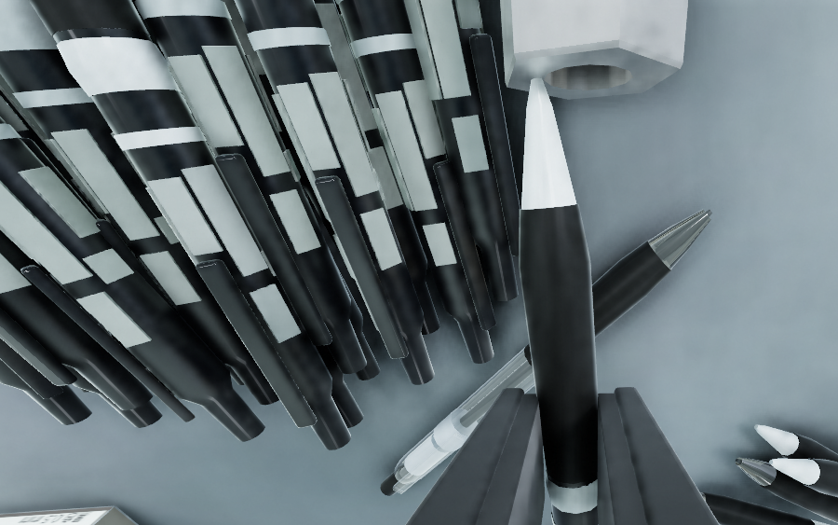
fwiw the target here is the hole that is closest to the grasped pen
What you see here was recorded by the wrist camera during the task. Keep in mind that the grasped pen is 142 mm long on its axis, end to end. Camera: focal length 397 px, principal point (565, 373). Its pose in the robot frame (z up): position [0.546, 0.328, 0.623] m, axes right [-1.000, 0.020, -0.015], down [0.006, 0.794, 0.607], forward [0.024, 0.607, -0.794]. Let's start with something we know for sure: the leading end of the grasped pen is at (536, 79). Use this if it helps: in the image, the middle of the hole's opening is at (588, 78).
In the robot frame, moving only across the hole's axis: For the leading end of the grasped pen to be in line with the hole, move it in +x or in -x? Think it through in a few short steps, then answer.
Move right ≈ 6.7 mm, along [-1.00, 0.01, -0.02]
Move away from the camera ≈ 2.7 mm, along [0.02, 0.24, -0.97]
x: 6.7 × -1.0 + 2.7 × 0.02 = -6.6 mm
So: -x
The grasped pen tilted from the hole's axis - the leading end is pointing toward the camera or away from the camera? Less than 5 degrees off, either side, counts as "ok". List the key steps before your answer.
If it were straight, the grasped pen would be seen about 77° from end-on
It's seen about 78° from end-on
Its tail end leans 78 - 77 = 1° away from the camera, so its leading end points toward the camera
So: ok
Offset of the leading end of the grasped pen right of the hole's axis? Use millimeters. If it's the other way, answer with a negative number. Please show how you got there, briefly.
Leading end at (536, 79), hole at (588, 78)
Gap along the axis ≈ 0.6 mm
Pushed straight in, it lands at (536, 73)
Its miss has a component of 51.8 px left
Scale that way ≈ 7.69 px/mm
Offset = 51.8 / 7.69 = 6.7 mm
So: -6.7
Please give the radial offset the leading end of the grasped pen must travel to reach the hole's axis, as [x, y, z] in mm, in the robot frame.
[-6.7, 0.7, -2.8]
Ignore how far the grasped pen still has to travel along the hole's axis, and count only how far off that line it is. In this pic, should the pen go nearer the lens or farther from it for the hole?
Farther
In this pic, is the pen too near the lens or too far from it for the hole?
Too near
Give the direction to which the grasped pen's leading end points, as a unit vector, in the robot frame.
[0.07, -0.97, -0.21]
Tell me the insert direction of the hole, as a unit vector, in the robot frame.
[0.00, -0.97, -0.24]
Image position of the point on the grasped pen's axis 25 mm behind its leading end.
(555, 276)
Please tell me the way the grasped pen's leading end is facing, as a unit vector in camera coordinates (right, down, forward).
[-0.09, -0.90, -0.42]
